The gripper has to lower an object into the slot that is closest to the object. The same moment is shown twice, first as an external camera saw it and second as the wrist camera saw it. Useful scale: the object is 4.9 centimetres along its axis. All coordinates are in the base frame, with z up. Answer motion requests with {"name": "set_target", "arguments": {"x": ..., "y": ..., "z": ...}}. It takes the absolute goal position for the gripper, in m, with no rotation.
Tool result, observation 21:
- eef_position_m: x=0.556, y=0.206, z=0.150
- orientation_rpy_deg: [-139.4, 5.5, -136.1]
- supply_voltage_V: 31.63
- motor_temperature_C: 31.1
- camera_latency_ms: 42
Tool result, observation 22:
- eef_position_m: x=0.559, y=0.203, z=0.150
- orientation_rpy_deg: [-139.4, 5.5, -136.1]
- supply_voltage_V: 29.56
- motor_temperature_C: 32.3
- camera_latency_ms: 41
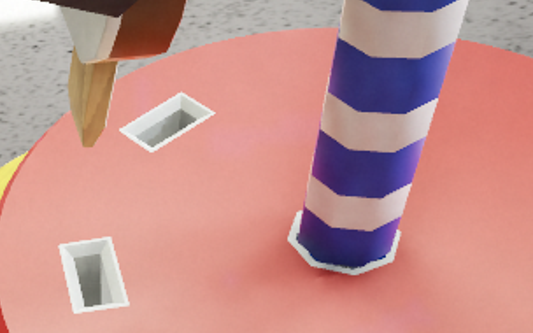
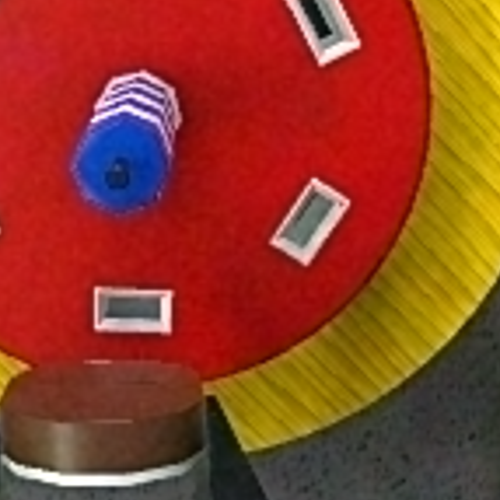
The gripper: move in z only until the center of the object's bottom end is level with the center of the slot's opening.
{"name": "set_target", "arguments": {"x": 0.559, "y": 0.203, "z": 0.123}}
